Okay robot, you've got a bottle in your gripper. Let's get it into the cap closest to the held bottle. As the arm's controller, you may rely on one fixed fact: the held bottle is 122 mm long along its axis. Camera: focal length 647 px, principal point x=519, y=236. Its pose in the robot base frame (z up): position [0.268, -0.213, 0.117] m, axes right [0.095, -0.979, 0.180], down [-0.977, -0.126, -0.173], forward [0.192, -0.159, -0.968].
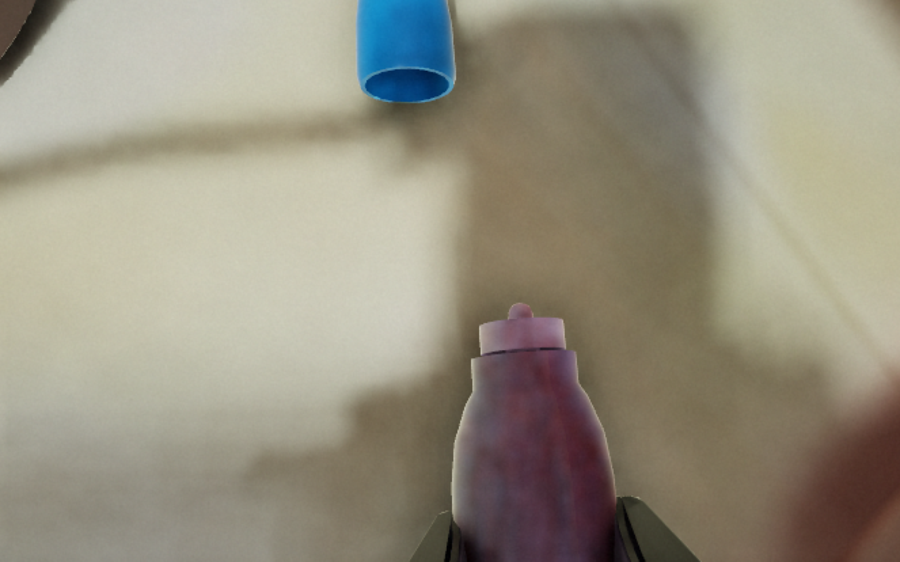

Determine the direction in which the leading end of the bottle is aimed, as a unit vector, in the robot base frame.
[0.98, 0.15, -0.10]

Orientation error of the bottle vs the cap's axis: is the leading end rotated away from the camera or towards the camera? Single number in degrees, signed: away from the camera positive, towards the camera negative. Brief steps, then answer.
If it were straight, the bottle would be seen about 87° from end-on
It's seen about 81° from end-on
Its tail end leans 87 - 81 = 6° towards the camera, so its leading end points away from the camera
=> 6

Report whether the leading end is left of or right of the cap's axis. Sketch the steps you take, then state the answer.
Leading end at x=519, y=302, cap at x=407, y=86
Gap along the axis ≈ 38.2 mm
Pushed straight in, it lands at x=500, y=66
Its miss has a component of 94.4 px right
Scale that way ≈ 6.07 px/mm
Offset = 94.4 / 6.07 = 15.6 mm
=> right

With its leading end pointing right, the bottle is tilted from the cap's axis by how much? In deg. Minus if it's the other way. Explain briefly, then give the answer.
Leading end at x=519, y=302
30 mm back along its center line: x=535, y=514
If it were straight, that would be at x=536, y=510
The difference has a component of 3.0 px left
At about 7.0 px/mm, that's 3.0 / 7.0 = 0.4 mm
Its tail end leans asin(0.4 / 30) = 1° that way, so its leading end points right
=> 1

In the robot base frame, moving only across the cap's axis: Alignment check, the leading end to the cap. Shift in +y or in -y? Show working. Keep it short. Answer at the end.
Move right ≈ -15.6 mm, along [0.18, -0.98, 0.11]
Move away from the camera ≈ 6.2 mm, along [0.02, -0.10, -0.99]
y: -15.6 × -0.98 + 6.2 × -0.1 = 14.7 mm
=> +y

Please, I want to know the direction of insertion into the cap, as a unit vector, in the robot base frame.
[0.98, 0.18, 0.00]

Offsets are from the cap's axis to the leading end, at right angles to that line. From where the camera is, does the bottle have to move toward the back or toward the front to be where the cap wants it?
back

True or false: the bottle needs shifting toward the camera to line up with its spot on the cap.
False

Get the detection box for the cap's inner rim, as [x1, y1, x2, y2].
[365, 68, 449, 101]

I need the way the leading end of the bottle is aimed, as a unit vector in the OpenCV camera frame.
[-0.07, -0.96, 0.26]

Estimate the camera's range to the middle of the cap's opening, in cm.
11.4 cm
